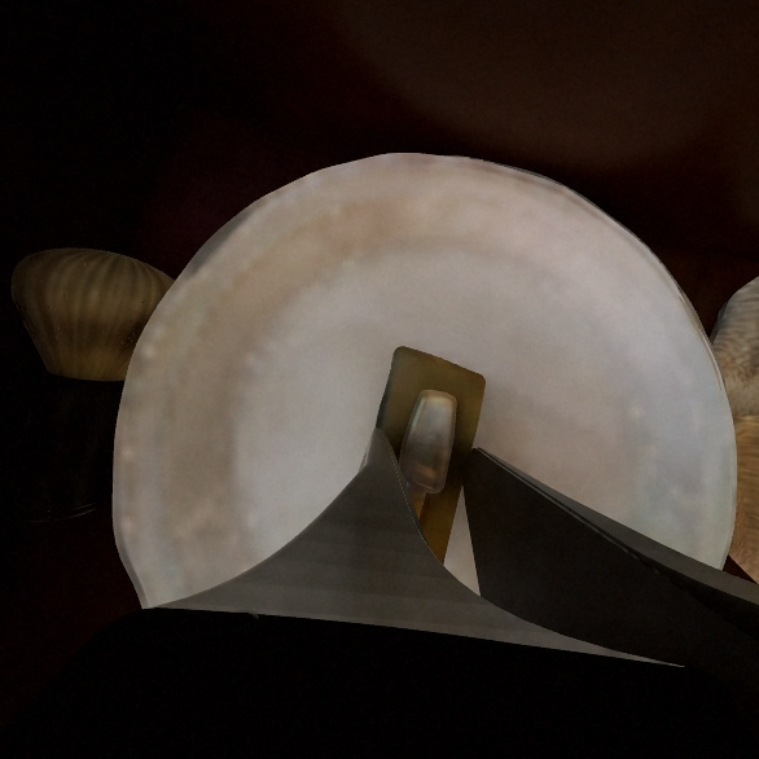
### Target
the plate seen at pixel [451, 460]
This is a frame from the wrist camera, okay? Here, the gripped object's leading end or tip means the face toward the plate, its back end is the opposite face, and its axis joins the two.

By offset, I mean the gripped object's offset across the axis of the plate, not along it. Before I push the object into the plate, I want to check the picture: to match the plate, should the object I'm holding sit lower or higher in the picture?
lower
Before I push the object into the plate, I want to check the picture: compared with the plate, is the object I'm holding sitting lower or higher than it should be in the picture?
higher
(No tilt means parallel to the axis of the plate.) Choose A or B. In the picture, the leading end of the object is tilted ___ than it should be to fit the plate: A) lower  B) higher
B
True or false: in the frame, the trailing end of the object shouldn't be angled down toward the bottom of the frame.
True
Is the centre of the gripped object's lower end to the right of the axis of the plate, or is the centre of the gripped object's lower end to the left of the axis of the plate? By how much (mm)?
Left, 17 mm
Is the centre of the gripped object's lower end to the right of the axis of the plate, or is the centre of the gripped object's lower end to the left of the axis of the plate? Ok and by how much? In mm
Left, 17 mm
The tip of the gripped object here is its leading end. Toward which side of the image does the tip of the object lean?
Left
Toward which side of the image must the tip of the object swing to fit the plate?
Right
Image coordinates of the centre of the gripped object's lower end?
[417, 462]
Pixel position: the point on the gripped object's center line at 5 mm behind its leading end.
[421, 469]
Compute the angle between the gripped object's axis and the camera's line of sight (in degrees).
24 deg
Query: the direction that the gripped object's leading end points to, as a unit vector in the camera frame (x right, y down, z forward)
[-0.18, -0.06, 0.98]
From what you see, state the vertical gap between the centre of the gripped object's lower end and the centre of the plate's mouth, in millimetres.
26 mm
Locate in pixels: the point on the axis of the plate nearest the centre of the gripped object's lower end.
[467, 477]
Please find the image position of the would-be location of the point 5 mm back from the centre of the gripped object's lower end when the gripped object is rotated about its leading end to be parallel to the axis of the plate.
[419, 466]
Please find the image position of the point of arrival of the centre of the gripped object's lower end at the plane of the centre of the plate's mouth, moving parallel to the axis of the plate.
[410, 448]
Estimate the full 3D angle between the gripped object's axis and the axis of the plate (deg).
11 deg
